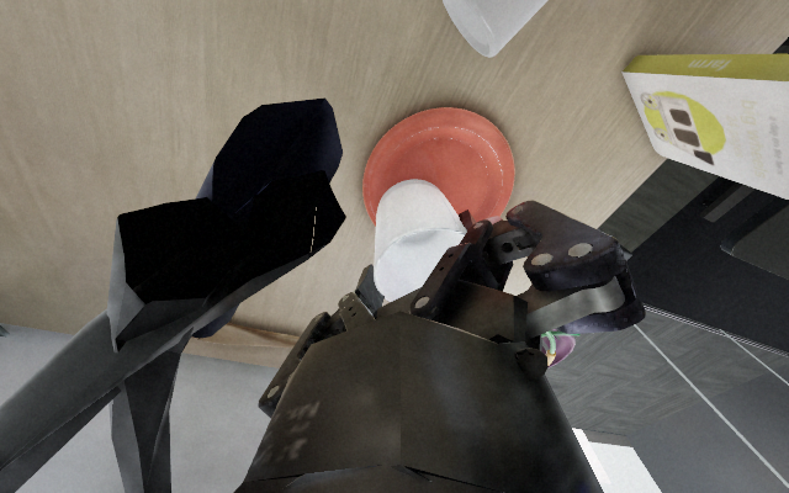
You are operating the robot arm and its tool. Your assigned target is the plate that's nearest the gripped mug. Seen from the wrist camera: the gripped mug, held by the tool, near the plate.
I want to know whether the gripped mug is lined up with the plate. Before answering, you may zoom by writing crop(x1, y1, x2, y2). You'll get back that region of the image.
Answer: crop(290, 70, 590, 370)
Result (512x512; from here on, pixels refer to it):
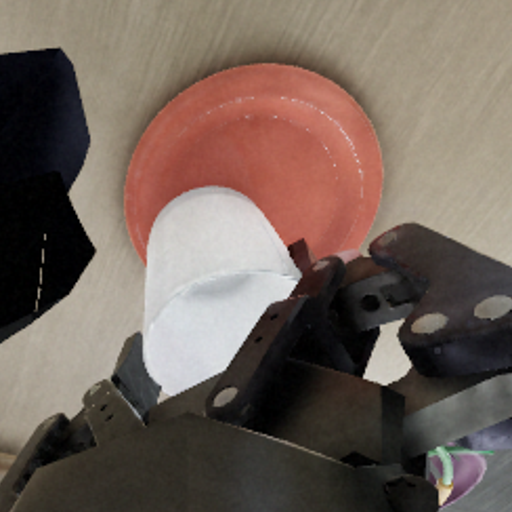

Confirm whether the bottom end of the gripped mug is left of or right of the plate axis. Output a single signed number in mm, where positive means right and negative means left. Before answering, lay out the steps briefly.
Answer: Leading end at [207, 242], plate at [254, 212]
Gap along the axis ≈ 3.6 mm
Pushed straight in, it lands at [207, 239]
Its miss has a component of 53.8 px left
Scale that way ≈ 1.89 px/mm
Offset = 53.8 / 1.89 = 28.5 mm
Answer: -28.5

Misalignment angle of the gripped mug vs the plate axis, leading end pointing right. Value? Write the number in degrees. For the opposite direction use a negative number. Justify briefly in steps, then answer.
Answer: Leading end at [207, 242]
50 mm back along its center line: [221, 297]
If it were straight, that would be at [218, 296]
The difference has a component of 2.1 px right
At about 2.23 px/mm, that's 2.1 / 2.23 = 0.9 mm
Its tail end leans asin(0.9 / 50) = 1° that way, so its leading end points left
Answer: -1

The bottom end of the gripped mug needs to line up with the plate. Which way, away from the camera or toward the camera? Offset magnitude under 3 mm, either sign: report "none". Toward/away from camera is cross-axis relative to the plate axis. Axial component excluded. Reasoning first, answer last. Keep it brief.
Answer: Leading end at [207, 242], plate at [254, 212]
Gap along the axis ≈ 3.6 mm
Pushed straight in, it lands at [207, 239]
Its miss has a component of 10.6 px away from the camera
Scale that way ≈ 1.66 px/mm
Offset = 10.6 / 1.66 = 6.4 mm
Answer: toward
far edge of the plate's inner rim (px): [277, 294]
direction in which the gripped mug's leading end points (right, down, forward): [-0.07, -0.59, 0.80]
